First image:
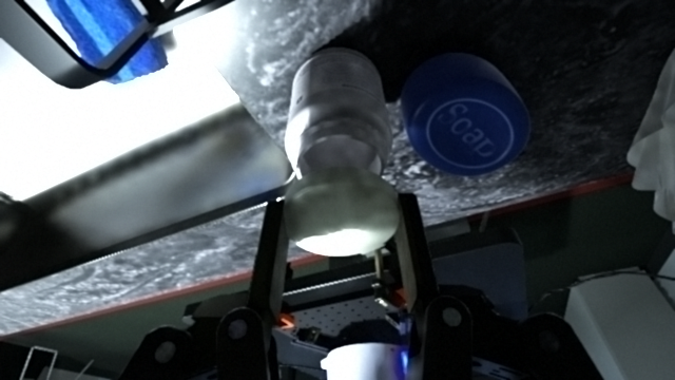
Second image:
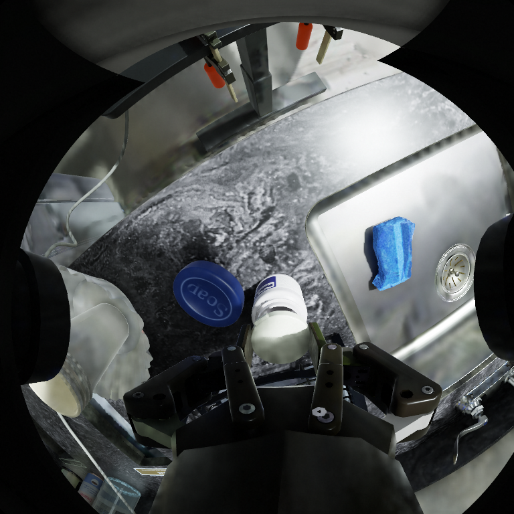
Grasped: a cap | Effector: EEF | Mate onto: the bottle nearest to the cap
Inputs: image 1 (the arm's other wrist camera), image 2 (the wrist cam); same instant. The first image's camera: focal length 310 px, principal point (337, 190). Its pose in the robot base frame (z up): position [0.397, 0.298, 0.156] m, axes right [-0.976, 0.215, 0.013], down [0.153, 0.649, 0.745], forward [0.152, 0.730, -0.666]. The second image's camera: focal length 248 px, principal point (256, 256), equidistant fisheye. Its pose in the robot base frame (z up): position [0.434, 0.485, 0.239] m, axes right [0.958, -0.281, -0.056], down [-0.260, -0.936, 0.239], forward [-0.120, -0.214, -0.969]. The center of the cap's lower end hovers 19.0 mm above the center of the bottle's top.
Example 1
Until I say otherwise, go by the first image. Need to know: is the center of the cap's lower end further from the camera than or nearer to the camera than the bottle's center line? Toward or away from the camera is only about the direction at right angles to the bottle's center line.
further
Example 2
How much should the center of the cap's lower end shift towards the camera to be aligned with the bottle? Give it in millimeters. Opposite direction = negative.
1.6
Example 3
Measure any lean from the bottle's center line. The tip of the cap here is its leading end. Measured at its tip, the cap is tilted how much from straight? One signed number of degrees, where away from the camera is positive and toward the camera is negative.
+2°
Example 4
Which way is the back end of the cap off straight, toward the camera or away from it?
Toward the camera, by 2°.
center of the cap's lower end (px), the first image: (340, 208)
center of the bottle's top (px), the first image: (340, 170)
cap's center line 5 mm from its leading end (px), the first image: (341, 218)
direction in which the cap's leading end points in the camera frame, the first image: [-0.03, -0.72, 0.69]
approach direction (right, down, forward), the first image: [-0.01, -0.75, 0.67]
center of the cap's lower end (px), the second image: (280, 335)
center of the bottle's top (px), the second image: (279, 325)
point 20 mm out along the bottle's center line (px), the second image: (280, 338)
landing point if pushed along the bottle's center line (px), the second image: (280, 323)
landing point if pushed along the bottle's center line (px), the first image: (339, 173)
